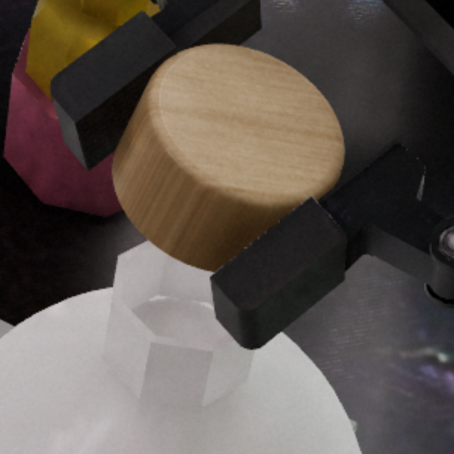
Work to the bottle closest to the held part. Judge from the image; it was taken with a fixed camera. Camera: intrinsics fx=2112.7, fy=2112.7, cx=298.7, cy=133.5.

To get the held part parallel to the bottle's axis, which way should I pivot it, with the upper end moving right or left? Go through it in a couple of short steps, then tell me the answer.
Bottom at (209,192)
10 mm back along its center line: (233,149)
If it were straight, that would be at (219,143)
The difference has a component of 14.5 px right
At about 7.07 px/mm, that's 14.5 / 7.07 = 2.1 mm
Its upper end leans asin(2.1 / 10) = 12° that way, so its bottom points left
Final answer: left
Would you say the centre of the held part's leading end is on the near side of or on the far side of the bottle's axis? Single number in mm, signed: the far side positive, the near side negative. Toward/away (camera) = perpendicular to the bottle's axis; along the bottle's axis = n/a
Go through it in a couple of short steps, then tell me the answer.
Bottom at (209,192), bottle at (188,290)
Gap along the axis ≈ 21.2 mm
Pushed straight on, it lands at (189,288)
Its miss has a component of 1.2 px to the far side
Scale that way ≈ 4.9 px/mm
Offset = 1.2 / 4.9 = 0.2 mm
Final answer: 0.2
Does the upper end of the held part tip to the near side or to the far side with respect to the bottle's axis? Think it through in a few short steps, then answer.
Bottom at (209,192)
10 mm back along its center line: (233,149)
If it were straight, that would be at (219,143)
The difference has a component of 2.0 px to the near side
At about 4.89 px/mm, that's 2.0 / 4.89 = 0.4 mm
Its upper end leans asin(0.4 / 10) = 2° that way, so its bottom points to the far side
Final answer: near side
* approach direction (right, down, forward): [-0.17, 0.71, 0.68]
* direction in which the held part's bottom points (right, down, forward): [-0.36, 0.63, 0.69]
